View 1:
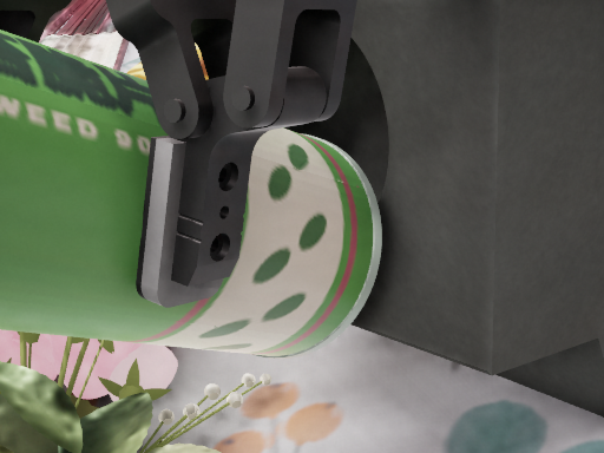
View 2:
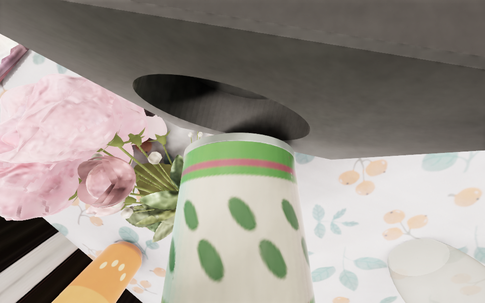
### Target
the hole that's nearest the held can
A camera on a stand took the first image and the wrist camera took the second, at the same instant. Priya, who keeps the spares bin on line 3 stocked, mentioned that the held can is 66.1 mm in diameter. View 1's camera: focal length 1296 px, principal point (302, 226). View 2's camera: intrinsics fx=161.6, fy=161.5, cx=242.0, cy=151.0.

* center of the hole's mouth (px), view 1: (308, 130)
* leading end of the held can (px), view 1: (285, 245)
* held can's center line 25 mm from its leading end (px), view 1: (234, 234)
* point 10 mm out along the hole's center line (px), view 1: (282, 134)
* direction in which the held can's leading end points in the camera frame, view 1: [0.57, 0.14, 0.81]
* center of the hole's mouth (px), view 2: (225, 120)
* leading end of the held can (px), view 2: (239, 160)
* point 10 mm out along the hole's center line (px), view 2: (220, 142)
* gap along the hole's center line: 16 mm
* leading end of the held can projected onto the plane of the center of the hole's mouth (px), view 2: (245, 136)
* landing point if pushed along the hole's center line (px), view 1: (326, 236)
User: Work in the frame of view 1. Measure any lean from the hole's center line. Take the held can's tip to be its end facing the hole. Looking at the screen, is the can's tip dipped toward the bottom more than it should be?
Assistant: Yes
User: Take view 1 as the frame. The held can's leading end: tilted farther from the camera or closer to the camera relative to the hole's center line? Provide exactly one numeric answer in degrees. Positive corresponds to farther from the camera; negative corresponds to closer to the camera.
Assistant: 19
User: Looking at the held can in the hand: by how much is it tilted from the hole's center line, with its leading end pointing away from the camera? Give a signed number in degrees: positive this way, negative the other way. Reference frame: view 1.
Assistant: 19
